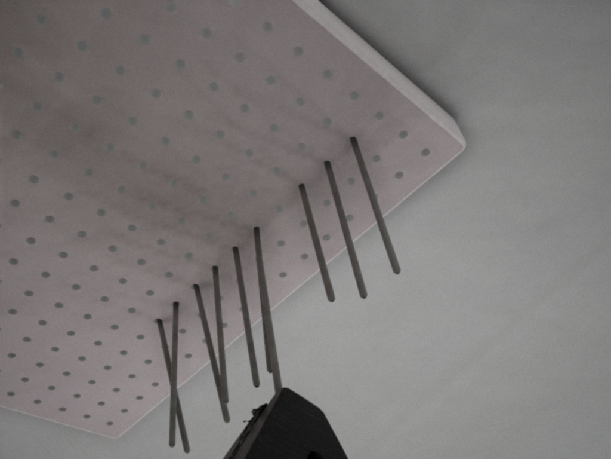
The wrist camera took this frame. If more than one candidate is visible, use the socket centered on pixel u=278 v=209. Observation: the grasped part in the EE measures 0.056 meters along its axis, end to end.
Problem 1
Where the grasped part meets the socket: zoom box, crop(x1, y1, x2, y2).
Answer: crop(160, 170, 360, 370)
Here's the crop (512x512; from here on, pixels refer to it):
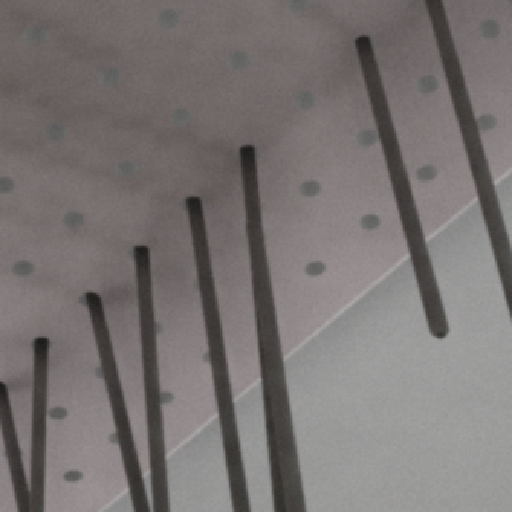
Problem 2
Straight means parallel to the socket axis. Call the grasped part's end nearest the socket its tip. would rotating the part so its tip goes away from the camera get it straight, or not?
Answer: no
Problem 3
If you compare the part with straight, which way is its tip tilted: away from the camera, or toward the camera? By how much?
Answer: Away from the camera, 3.5 degrees
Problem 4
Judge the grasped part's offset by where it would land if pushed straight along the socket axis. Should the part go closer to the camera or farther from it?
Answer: Farther
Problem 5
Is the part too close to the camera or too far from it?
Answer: Too close
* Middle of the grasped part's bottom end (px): (253, 220)
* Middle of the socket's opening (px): (304, 100)
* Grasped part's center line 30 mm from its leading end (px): (287, 447)
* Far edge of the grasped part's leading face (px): (254, 226)
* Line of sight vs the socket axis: 43.1°
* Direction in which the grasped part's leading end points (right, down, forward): [-0.15, -0.65, 0.75]
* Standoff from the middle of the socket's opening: 19 mm
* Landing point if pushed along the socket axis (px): (235, 99)
